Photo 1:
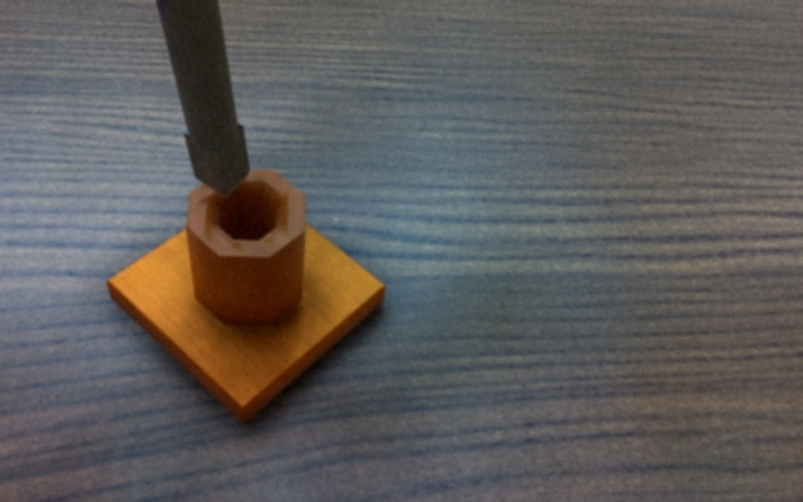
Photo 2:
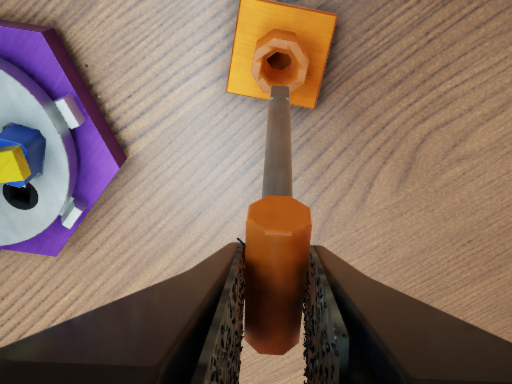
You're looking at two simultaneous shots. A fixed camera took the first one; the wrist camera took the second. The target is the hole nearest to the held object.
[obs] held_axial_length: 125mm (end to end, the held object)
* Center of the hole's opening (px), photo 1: [247, 210]
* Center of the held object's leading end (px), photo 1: [224, 181]
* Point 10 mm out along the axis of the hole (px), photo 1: [246, 180]
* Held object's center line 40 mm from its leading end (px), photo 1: [193, 27]
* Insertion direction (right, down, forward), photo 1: [-0.13, 0.61, 0.78]
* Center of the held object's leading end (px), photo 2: [279, 92]
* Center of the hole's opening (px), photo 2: [279, 67]
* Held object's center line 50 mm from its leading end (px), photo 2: [278, 144]
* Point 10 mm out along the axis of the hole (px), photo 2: [279, 72]
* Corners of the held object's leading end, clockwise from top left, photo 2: [272, 84], [287, 84], [286, 99], [271, 99]
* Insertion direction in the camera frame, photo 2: [0.04, -0.46, 0.89]
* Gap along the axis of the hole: 15.8 mm
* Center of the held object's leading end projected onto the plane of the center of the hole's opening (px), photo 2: [279, 83]
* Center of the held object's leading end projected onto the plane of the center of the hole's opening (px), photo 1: [227, 230]
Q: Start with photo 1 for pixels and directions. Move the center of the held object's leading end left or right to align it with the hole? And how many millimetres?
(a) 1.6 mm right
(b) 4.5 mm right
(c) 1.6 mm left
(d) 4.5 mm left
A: b
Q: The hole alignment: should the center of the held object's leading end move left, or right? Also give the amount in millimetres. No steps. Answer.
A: Right, 4.5 mm
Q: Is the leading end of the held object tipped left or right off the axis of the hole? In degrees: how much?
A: Right, 4°
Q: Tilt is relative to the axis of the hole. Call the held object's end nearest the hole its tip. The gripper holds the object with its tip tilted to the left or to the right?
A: The tip is tilted to the right.
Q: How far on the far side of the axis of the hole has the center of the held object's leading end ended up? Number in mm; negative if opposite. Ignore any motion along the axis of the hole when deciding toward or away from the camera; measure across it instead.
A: -5.6
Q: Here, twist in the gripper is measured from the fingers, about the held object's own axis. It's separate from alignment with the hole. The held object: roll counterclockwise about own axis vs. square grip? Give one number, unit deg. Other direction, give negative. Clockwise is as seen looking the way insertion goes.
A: -1
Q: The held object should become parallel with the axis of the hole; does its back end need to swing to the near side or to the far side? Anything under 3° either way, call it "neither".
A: Far side
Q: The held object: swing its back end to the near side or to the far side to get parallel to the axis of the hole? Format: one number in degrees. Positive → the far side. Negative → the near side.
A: +4
